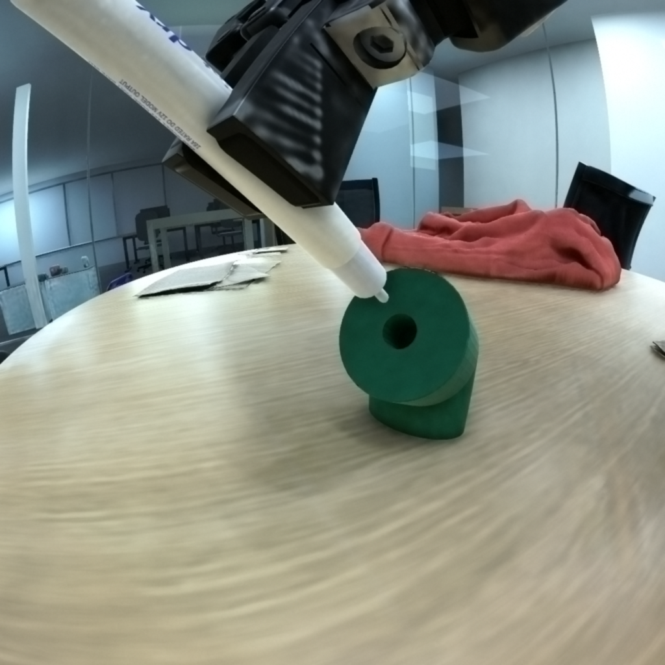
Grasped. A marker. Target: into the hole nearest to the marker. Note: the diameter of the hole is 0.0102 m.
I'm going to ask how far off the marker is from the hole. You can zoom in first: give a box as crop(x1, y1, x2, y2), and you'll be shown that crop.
crop(290, 220, 480, 410)
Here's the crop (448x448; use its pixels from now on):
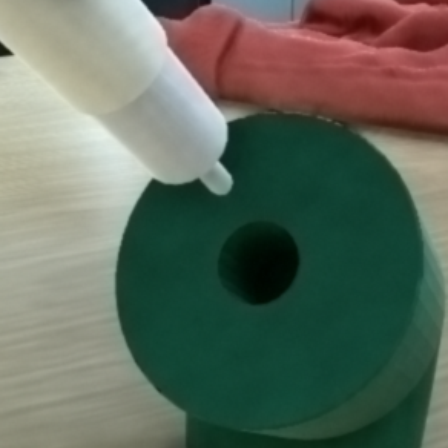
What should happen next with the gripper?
Tilt the marker's tail end 8° toward the bottom of the picture, pivoting on its leading end. Move the marker 1 mm right and 7 mm toward the bottom of the picture. Then push it straight in.
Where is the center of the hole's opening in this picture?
(257, 262)
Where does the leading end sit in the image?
(225, 188)
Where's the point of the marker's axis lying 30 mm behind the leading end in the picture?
(82, 30)
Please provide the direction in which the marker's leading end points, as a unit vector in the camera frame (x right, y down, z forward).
[0.52, 0.37, 0.77]
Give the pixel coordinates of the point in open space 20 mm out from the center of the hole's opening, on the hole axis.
(186, 209)
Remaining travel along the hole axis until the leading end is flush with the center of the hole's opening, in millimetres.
7 mm
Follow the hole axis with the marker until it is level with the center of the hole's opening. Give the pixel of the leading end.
(247, 207)
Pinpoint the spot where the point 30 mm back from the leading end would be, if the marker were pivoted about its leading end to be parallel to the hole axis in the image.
(85, 68)
